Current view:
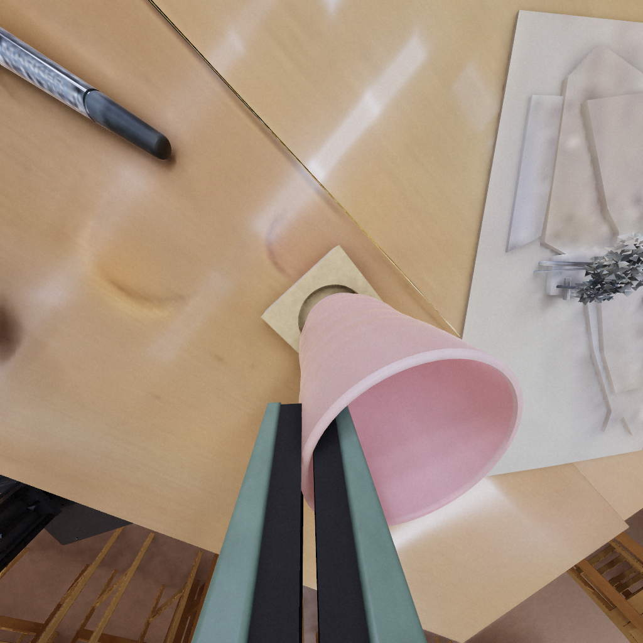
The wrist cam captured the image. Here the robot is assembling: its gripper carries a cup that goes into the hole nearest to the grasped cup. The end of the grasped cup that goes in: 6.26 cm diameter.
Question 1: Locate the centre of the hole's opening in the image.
[334, 320]
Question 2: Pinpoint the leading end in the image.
[340, 328]
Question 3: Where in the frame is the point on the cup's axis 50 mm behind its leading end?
[365, 362]
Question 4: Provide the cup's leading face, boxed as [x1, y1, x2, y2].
[304, 292, 374, 360]
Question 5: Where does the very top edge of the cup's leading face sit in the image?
[342, 292]
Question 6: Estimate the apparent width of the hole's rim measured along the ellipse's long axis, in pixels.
72 px
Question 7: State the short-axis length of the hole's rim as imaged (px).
68 px
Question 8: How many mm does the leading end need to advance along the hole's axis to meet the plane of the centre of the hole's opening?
Can't tell exactly at this size: probably 11 to 30 mm. A closer look would help.
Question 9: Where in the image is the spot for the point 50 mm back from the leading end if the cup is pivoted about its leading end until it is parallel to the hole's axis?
[359, 355]
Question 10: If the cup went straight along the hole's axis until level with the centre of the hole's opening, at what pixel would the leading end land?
[336, 322]
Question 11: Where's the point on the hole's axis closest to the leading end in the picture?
[337, 326]
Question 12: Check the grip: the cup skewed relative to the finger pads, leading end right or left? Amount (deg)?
left, 6.5°
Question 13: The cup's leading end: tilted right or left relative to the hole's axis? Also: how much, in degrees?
left, 4.3°
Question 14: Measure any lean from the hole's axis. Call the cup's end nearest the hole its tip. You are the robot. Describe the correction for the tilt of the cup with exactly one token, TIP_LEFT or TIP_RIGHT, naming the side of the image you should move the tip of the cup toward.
TIP_RIGHT
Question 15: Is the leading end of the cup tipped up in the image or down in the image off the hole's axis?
up
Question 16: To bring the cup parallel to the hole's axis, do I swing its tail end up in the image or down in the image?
up
